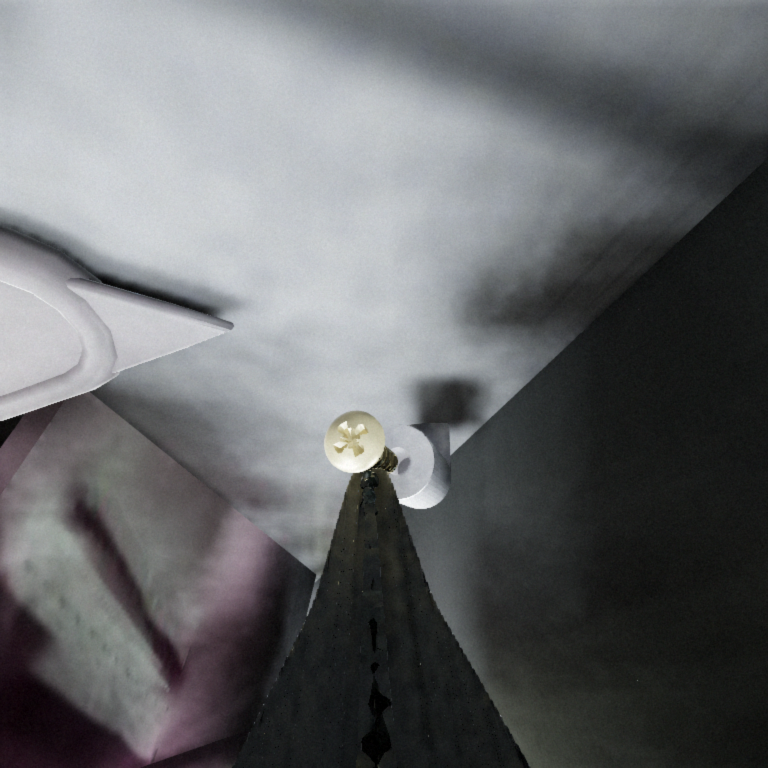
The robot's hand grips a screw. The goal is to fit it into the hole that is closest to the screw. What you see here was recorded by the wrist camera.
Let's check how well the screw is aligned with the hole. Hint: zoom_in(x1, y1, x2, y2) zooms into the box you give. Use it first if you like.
zoom_in(310, 410, 460, 560)
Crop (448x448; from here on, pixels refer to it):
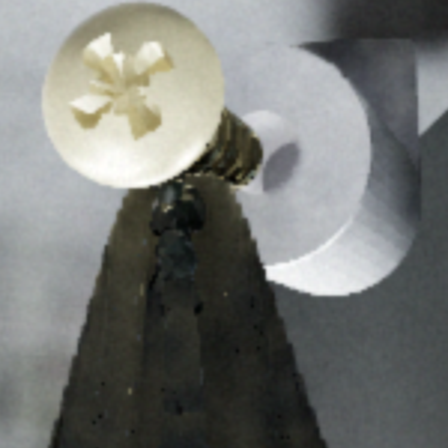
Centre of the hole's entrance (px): (260, 152)
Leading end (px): (226, 155)
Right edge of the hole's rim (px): (301, 150)
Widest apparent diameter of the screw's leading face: 74 px
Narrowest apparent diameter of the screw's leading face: 70 px
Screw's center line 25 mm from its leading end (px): (132, 93)
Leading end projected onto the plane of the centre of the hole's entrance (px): (288, 194)
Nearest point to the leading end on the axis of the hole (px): (194, 106)
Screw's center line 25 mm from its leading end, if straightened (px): (123, 90)

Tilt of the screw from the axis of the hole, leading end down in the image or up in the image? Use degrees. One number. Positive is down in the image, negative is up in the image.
-1

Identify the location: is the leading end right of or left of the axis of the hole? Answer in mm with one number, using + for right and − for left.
+3

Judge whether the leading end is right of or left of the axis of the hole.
Right

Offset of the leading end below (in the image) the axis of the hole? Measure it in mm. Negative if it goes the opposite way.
+4

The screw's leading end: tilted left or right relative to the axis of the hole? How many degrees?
Left, 1°
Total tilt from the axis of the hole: 1°
